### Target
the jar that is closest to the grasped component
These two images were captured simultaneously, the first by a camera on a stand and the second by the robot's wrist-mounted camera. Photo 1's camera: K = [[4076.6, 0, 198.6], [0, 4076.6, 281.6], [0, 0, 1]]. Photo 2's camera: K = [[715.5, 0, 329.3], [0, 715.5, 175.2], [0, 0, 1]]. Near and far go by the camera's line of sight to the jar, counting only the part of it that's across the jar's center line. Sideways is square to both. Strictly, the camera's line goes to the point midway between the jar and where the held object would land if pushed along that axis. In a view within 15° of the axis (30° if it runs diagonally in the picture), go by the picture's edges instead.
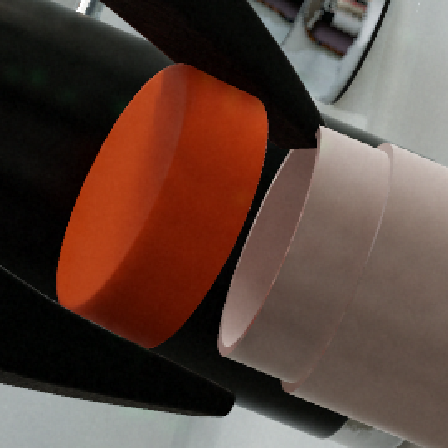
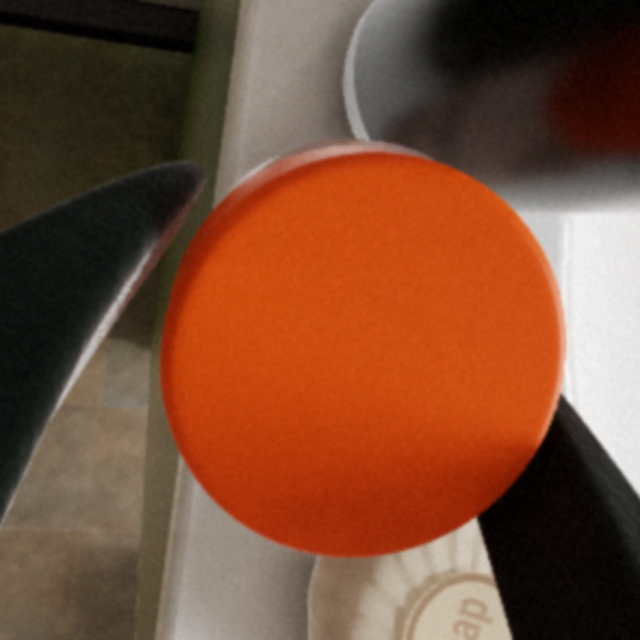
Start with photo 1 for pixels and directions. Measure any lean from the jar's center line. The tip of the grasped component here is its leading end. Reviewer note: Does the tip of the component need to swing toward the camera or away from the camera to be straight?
The tip needs to swing 8.4° toward the camera.

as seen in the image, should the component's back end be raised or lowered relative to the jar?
it should be lowered.

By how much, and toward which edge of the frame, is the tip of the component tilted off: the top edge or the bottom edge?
2.8° toward the bottom edge

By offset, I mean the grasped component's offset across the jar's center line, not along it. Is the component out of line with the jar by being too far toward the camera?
Yes

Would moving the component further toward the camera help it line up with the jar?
No

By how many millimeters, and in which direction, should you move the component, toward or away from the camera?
9.2 mm away from the camera

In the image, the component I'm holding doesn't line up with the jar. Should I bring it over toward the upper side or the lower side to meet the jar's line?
upper

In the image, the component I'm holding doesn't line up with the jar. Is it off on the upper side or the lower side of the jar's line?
lower

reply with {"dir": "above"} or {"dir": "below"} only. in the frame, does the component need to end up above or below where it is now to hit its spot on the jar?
{"dir": "above"}
